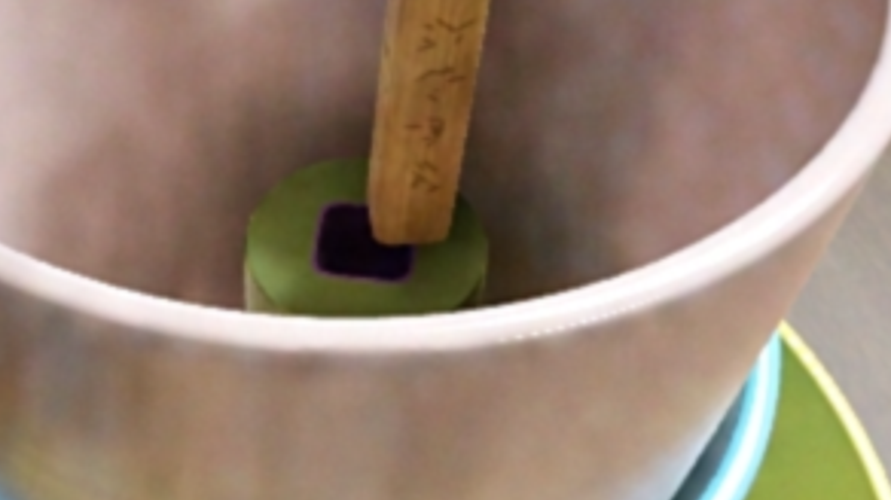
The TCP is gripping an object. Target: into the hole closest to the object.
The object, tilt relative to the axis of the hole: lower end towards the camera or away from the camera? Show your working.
If it were straight, the object would be seen about 43° from end-on
It's seen about 39° from end-on
Its tail end leans 43 - 39 = 4° towards the camera, so its lower end points away from the camera
=> away
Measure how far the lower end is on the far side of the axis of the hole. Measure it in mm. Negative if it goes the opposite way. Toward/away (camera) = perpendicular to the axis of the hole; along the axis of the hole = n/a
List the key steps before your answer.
Lower end at (407, 217), hole at (365, 241)
Gap along the axis ≈ 1.4 mm
Pushed straight in, it lands at (406, 227)
Its miss has a component of 16.8 px away from the camera
Scale that way ≈ 8.11 px/mm
Offset = 16.8 / 8.11 = 2.1 mm
=> +2.1
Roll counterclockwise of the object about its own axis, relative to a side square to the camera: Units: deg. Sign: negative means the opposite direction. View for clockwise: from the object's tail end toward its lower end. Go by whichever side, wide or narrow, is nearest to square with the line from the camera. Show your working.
Across its lower end, its midline runs from (369, 219) to (444, 214)
Square to the camera, that would run from (369, 211) to (445, 222)
So it's rolled about 14° counterclockwise
=> +14
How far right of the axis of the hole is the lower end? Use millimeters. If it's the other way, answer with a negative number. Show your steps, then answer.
Lower end at (407, 217), hole at (365, 241)
Gap along the axis ≈ 1.4 mm
Pushed straight in, it lands at (406, 227)
Its miss has a component of 39.4 px right
Scale that way ≈ 10.95 px/mm
Offset = 39.4 / 10.95 = 3.6 mm
=> +3.6
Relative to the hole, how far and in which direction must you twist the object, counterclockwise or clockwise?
Twist it 14° clockwise.
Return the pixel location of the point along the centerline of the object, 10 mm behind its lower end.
(417, 144)
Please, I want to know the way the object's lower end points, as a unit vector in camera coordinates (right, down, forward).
[0.01, 0.63, 0.77]
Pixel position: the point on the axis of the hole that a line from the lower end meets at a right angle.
(366, 231)
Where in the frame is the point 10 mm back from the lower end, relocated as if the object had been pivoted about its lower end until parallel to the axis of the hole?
(413, 139)
